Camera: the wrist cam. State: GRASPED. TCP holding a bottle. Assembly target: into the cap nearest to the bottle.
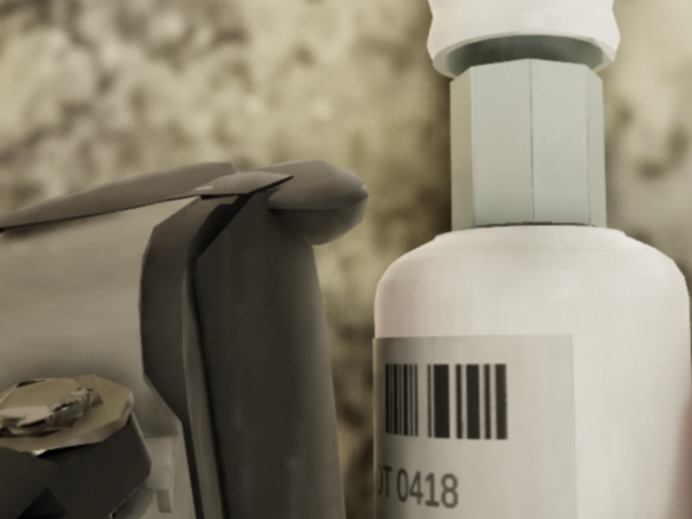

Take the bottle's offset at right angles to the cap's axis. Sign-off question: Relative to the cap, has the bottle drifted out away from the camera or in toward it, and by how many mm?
In toward the camera, 2 mm

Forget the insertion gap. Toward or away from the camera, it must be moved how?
Away from the camera

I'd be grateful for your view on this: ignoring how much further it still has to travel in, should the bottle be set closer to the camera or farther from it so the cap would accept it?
farther
